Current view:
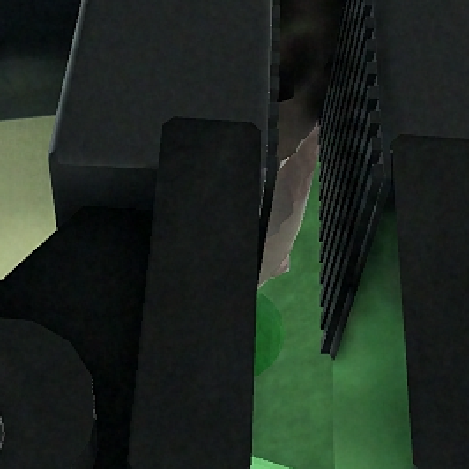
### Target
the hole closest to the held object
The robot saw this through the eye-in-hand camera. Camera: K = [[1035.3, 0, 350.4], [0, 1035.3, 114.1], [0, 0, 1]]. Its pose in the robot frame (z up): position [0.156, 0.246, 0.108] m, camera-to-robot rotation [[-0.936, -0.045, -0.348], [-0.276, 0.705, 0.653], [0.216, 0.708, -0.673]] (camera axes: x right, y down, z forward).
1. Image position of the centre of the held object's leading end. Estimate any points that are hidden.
[252, 277]

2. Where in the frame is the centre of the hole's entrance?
[224, 332]

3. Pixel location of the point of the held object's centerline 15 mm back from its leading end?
[273, 165]

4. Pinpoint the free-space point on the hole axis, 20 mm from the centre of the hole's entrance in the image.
[228, 185]

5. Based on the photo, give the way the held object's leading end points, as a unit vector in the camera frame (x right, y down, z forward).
[-0.17, 0.63, 0.76]

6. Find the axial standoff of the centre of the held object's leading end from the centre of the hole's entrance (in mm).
11.5

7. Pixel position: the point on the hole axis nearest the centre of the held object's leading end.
[226, 253]

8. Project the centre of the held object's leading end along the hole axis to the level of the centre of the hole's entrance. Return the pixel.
[247, 355]

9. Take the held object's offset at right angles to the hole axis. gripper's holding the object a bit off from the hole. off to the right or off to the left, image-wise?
to the right

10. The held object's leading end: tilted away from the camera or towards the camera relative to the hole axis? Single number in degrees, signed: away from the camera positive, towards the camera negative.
5

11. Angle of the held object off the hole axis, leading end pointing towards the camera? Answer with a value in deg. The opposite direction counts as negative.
-5

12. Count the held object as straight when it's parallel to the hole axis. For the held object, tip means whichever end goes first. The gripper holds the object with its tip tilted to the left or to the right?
The tip is tilted to the left.

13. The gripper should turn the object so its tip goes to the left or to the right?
So the tip goes to the right.

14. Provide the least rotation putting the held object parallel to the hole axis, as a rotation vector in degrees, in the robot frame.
[6, 1, 3]

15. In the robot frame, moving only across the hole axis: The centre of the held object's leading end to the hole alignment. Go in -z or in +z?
-z

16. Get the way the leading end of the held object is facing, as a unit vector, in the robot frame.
[-0.13, 0.99, -0.10]

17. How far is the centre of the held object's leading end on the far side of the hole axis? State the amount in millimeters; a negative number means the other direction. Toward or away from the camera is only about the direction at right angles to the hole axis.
-2.3

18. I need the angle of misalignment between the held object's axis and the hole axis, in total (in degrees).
6
